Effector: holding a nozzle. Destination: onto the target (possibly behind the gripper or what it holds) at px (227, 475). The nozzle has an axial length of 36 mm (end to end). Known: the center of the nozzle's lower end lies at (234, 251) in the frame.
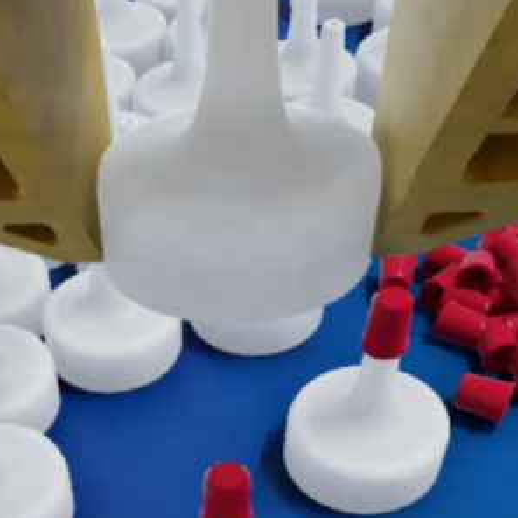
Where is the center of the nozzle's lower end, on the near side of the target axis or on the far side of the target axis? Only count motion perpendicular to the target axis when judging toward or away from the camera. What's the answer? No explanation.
far side

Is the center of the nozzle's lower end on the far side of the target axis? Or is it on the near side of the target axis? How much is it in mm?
far side, 1.5 mm

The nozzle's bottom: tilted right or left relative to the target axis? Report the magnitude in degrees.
0°

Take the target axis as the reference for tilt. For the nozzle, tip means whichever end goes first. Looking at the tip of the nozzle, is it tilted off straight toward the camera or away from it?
Toward

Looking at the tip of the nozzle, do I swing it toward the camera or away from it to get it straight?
Away

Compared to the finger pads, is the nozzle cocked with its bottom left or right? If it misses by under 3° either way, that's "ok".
ok
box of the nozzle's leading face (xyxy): [101, 191, 371, 325]
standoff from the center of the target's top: 37.9 mm
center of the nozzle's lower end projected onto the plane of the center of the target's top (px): (227, 467)
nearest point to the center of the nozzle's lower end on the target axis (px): (234, 259)
